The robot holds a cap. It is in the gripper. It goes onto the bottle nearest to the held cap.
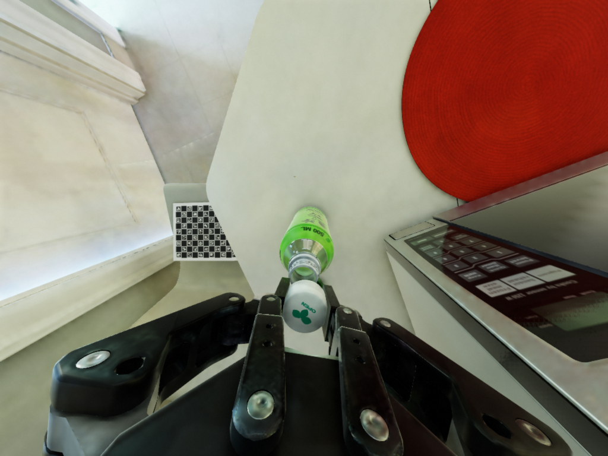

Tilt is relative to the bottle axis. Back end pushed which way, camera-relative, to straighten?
Away from the camera.
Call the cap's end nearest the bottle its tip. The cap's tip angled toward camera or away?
away
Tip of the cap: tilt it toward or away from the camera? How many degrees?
Toward, 9°
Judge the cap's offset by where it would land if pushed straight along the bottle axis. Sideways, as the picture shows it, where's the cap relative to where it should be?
Too far right
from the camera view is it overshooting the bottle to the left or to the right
to the right
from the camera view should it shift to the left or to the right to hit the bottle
to the left
